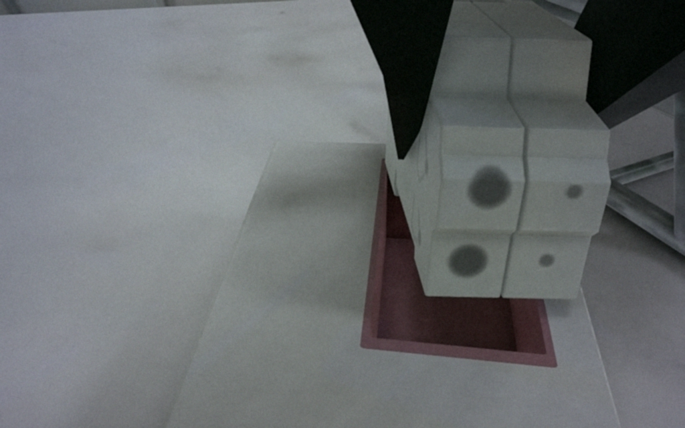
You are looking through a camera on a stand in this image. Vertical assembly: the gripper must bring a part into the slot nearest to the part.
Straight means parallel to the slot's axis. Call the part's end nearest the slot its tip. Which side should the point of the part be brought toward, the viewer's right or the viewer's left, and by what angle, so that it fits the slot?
The viewer's right, 3°

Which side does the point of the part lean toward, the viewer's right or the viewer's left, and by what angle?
The viewer's left, 3°

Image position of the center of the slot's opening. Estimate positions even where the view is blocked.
(451, 241)

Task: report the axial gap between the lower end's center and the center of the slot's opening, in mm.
6.4

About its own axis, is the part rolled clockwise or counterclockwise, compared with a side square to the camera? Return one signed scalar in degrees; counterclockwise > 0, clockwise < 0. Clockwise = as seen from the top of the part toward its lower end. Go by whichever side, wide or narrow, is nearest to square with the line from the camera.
17

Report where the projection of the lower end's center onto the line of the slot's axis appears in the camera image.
(453, 221)

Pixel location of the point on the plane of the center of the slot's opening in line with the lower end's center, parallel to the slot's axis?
(463, 240)

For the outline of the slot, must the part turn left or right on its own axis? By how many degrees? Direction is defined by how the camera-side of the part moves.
10° left

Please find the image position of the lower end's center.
(465, 220)

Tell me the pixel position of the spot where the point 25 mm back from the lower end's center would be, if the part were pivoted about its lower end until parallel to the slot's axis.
(472, 132)

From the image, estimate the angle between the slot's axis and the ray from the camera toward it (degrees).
54

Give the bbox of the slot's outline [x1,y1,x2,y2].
[368, 164, 546, 354]

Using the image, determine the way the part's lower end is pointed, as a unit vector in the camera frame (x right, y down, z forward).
[-0.03, 0.87, 0.50]

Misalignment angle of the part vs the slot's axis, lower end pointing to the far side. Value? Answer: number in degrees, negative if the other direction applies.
-4

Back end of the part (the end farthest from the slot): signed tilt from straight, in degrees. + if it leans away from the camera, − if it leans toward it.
4°

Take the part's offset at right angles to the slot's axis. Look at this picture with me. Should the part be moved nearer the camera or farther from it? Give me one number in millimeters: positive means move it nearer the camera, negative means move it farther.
+0.7 mm

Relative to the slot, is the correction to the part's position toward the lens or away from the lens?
Toward the lens

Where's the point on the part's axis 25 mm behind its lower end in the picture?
(478, 129)

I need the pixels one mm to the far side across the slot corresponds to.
2.2

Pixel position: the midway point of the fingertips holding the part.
(469, 153)

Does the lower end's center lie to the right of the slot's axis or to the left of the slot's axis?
right

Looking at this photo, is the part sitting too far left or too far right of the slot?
It's sitting too far right.
